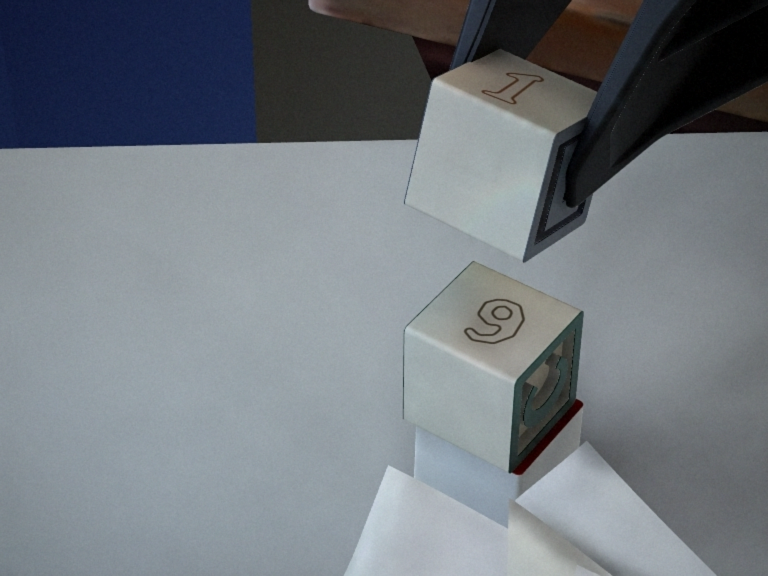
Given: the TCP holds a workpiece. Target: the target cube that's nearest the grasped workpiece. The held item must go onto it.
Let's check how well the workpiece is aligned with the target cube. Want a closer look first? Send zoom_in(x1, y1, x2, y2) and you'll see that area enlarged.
zoom_in(250, 0, 690, 440)
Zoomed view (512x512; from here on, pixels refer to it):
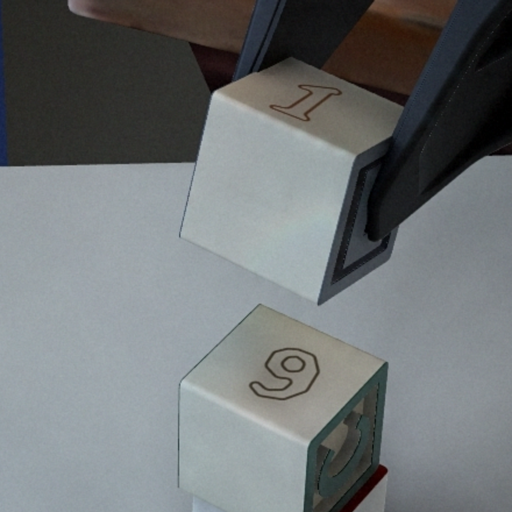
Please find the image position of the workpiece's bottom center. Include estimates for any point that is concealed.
(285, 249)
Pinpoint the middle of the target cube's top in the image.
(284, 370)
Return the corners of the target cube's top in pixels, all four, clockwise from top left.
(177, 381), (261, 300), (390, 359), (309, 445)
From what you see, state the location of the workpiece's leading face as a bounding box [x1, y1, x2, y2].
[177, 196, 390, 307]
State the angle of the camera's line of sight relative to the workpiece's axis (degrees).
64
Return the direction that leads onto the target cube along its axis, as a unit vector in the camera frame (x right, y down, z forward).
[-0.01, 0.75, 0.66]
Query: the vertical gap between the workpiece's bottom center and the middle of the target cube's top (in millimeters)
29.9
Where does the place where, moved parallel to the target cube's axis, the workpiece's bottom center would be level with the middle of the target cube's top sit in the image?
(278, 366)
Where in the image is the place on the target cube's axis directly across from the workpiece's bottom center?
(291, 253)
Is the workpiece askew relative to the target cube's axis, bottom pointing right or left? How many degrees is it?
11° left
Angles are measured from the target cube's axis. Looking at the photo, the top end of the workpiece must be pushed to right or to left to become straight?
left
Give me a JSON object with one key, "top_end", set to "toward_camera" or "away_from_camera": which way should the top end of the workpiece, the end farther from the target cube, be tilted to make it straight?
{"top_end": "toward_camera"}
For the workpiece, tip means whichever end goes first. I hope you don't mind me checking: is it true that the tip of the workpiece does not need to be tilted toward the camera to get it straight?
Yes
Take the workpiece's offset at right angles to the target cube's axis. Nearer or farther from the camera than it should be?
farther
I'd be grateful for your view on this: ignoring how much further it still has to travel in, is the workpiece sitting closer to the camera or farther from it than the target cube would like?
farther
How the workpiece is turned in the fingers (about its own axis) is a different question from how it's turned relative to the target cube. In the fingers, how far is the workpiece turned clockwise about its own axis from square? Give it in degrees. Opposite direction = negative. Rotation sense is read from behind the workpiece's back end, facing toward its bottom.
-2
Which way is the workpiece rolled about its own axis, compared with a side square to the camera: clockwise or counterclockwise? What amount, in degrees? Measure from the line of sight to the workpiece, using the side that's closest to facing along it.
23° clockwise
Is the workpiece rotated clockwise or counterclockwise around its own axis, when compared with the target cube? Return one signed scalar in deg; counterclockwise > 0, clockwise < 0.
1
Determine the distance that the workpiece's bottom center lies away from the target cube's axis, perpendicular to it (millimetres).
1.6
